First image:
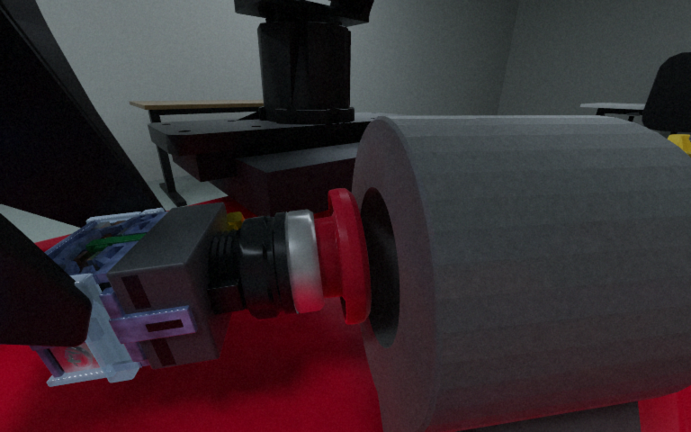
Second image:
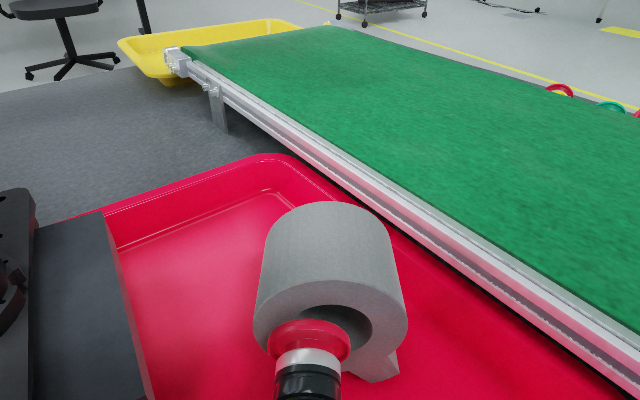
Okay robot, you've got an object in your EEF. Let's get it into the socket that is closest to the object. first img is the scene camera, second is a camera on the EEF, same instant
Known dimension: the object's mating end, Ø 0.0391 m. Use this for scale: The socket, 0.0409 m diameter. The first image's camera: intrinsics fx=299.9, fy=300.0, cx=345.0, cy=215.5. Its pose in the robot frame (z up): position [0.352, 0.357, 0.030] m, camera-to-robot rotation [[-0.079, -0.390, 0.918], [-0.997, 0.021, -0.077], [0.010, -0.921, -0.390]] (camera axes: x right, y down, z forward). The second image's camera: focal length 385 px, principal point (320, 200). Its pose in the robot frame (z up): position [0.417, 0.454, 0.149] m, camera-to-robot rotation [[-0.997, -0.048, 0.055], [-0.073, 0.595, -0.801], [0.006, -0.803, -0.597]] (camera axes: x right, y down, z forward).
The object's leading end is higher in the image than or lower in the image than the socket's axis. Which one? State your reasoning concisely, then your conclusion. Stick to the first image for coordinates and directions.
Leading end at (363, 252), socket at (374, 264)
Gap along the axis ≈ 0.9 mm
Pushed straight in, it lands at (365, 251)
Its miss has a component of 13.3 px up in the image
Scale that way ≈ 3.59 px/mm
Offset = 13.3 / 3.59 = 3.7 mm
=> Higher
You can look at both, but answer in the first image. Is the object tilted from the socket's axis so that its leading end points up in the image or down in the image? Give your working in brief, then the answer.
Leading end at (363, 252)
50 mm back along its center line: (188, 275)
If it were straight, that would be at (183, 264)
The difference has a component of 11.6 px down in the image
At about 3.66 px/mm, that's 11.6 / 3.66 = 3.2 mm
Its tail end leans asin(3.2 / 50) = 4° that way, so its leading end points up in the image
=> Up
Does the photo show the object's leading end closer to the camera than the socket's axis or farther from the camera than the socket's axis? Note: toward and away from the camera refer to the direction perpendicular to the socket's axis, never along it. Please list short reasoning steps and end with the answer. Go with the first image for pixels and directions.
The first image: leading end at (363, 252), socket at (374, 264)
The second image: leading end at (309, 335), socket at (330, 331)
Let g be the gap along the axis, d the offset away from the first image's camera, and s the offset downward in the first image
s ≈ -3.7 mm
In the first image it looks 3.0 mm out along the axis: 0.97 g + 0.23 d + 0.01 s = 3.0
In the second image it looks -10.1 mm across the axis (right is positive): -0.87 d + 0.49 s = -10.1
Solving: g = 0.9 mm, d = 9.5 mm
=> Farther
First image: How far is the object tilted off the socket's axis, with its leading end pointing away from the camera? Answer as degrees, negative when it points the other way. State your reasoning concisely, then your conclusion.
If it were straight, the object would be seen about 79° from end-on
It's seen about 82° from end-on
Its tail end leans 82 - 79 = 3° farther from the camera, so its leading end points closer to the camera
=> -3
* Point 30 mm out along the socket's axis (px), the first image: (257, 273)
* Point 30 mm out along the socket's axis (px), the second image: (331, 393)
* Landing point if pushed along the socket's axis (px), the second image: (309, 333)
